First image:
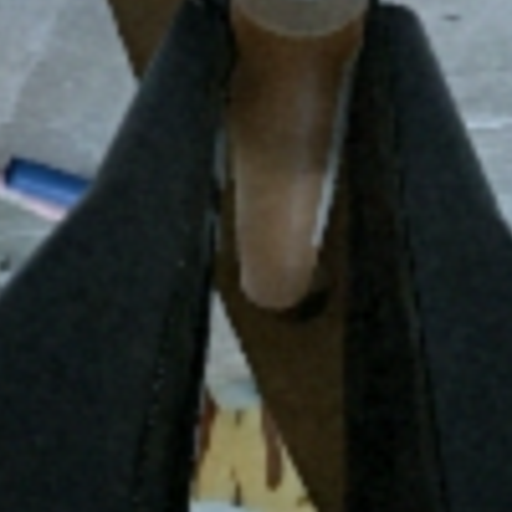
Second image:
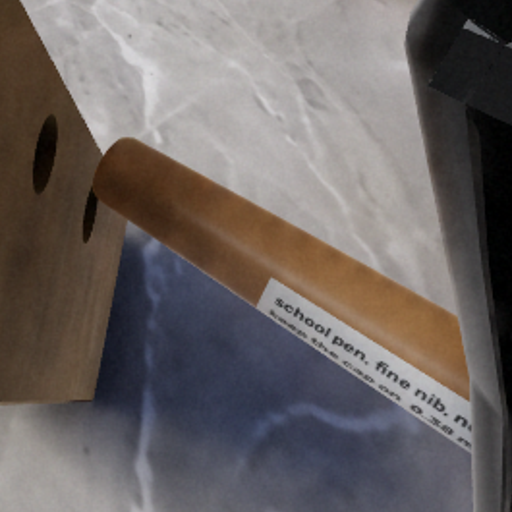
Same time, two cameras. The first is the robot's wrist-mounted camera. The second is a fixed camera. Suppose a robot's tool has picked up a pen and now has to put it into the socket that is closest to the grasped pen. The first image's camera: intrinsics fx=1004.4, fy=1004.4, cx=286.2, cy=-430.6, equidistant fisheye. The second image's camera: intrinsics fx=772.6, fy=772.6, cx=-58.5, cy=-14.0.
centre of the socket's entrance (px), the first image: [294, 291]
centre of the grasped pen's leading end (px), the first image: [275, 283]
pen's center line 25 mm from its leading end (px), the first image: [281, 218]
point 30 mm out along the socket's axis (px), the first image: [224, 239]
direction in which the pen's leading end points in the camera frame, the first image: [-0.04, 0.87, 0.48]
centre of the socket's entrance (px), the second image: [45, 154]
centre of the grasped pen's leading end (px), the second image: [106, 162]
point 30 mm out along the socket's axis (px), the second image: [273, 202]
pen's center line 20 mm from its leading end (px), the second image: [244, 247]
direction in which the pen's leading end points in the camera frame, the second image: [-0.74, -0.40, 0.54]
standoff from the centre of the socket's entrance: 9 mm
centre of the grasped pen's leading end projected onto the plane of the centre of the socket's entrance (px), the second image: [45, 149]
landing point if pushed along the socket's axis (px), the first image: [292, 296]
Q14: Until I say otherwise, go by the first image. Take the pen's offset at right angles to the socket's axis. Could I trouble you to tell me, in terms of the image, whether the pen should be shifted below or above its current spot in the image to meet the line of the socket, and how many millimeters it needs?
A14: Above, 1 mm
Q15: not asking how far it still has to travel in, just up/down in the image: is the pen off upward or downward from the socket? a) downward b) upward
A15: a
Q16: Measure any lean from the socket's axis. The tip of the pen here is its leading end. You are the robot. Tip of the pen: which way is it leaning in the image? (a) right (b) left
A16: b
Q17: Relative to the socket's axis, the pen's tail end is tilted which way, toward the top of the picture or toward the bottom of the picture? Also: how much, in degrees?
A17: up, 6 degrees
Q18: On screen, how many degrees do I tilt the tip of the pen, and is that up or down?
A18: 6°, up
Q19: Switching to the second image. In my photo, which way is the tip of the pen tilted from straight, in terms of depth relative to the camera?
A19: Away from the camera
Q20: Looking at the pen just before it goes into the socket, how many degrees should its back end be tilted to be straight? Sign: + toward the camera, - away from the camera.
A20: -7°
